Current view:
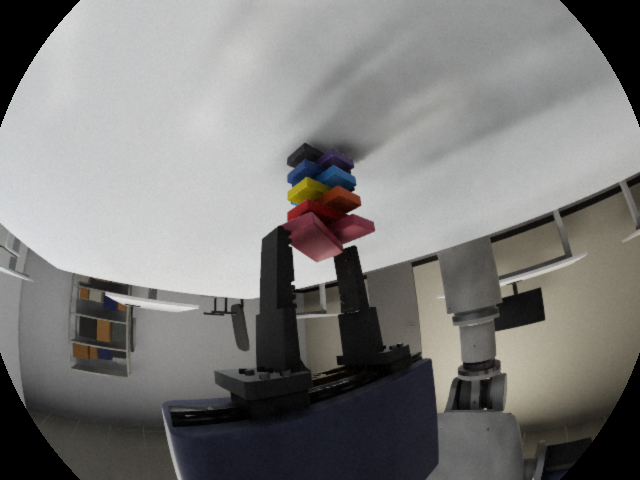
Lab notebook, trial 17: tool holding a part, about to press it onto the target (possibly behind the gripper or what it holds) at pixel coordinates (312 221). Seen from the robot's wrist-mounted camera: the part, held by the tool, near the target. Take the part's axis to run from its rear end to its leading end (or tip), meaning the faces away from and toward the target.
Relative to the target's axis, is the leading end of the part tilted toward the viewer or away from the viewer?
Away
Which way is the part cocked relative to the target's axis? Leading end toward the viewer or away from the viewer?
Away
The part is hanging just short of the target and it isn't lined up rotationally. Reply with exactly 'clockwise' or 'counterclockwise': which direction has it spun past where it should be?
clockwise
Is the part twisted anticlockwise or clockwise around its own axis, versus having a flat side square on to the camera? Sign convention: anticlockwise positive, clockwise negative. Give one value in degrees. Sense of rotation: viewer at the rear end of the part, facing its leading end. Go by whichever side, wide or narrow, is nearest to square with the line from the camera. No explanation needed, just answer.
21
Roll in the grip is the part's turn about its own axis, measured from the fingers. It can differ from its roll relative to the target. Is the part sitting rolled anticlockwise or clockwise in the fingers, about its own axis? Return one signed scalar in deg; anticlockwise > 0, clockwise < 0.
-25
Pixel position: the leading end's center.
[313, 235]
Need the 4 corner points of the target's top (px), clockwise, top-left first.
[285, 222], [307, 208], [339, 219], [316, 231]
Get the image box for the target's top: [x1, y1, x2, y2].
[285, 208, 339, 231]
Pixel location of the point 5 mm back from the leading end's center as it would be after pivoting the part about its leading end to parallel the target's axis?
[313, 243]
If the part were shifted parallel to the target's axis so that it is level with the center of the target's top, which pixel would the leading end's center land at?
[312, 220]
